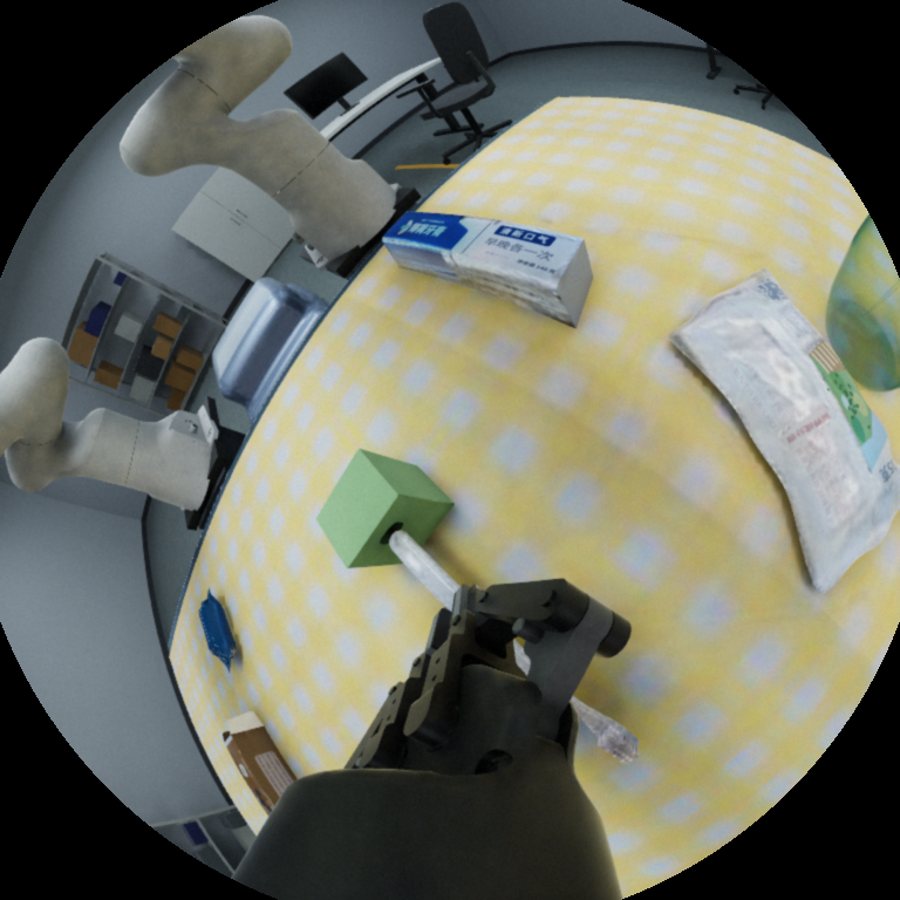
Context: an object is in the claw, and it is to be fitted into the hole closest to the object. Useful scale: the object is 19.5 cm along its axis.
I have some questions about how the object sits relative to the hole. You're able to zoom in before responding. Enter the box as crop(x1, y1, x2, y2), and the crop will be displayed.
crop(340, 490, 460, 610)
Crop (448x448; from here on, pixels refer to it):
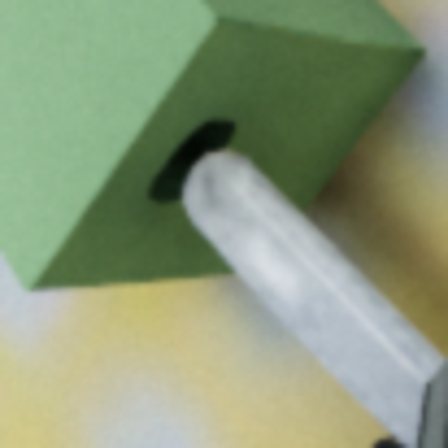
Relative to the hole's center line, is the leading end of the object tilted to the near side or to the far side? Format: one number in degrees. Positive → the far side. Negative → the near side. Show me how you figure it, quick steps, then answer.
If it were straight, the object would be seen about 62° from end-on
It's seen about 65° from end-on
Its rear end leans 65 - 62 = 3° to the far side, so its leading end points to the near side
Final answer: -3
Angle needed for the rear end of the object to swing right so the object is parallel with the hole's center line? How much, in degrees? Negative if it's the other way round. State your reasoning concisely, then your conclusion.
Leading end at [197, 164]
30 mm back along its center line: [313, 294]
If it were straight, that would be at [306, 295]
The difference has a component of 6.2 px right
At about 6.37 px/mm, that's 6.2 / 6.37 = 1.0 mm
Its rear end leans asin(1.0 / 30) = 2° that way, so its leading end points left
Final answer: -2
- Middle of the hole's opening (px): [191, 162]
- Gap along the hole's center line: 1.0 mm
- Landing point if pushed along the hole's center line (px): [194, 160]
